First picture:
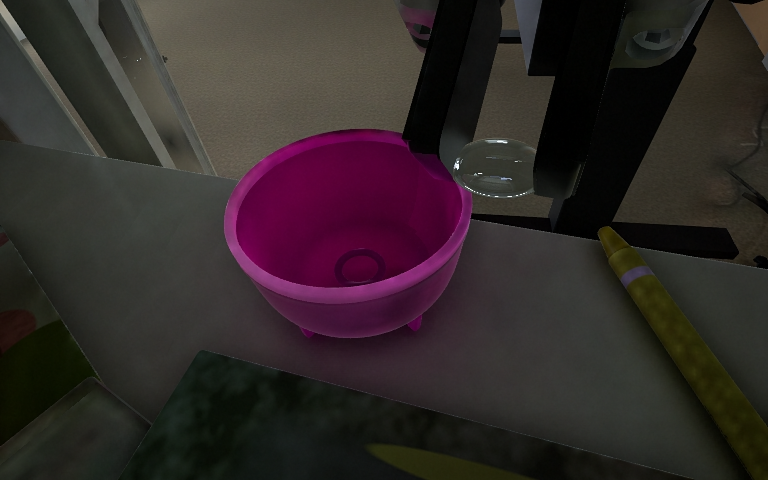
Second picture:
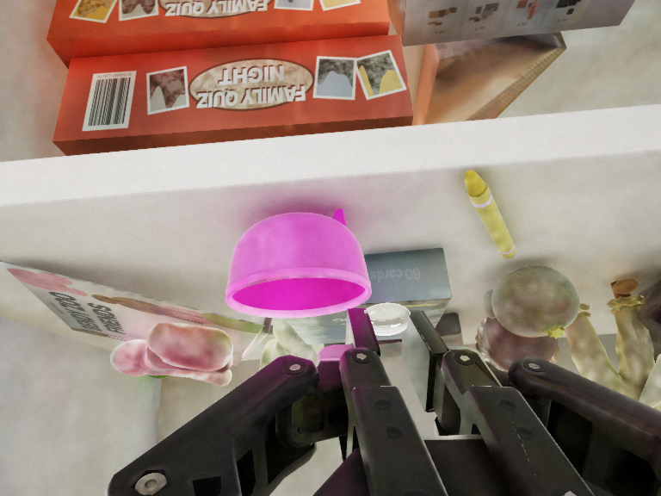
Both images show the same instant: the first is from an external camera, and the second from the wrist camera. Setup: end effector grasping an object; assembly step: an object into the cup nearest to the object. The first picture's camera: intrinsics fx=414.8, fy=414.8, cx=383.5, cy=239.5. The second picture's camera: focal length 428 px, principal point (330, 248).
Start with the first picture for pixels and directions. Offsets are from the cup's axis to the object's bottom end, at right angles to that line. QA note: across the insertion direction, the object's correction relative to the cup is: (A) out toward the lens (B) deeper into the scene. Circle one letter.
B
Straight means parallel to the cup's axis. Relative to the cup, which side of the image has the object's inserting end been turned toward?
Left
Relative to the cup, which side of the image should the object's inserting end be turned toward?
Right
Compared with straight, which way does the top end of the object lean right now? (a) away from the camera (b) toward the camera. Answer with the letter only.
a
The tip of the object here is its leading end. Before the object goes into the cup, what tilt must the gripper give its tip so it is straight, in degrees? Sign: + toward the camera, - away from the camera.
-13.3°
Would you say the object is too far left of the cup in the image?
No
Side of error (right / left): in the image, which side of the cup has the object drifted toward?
Right
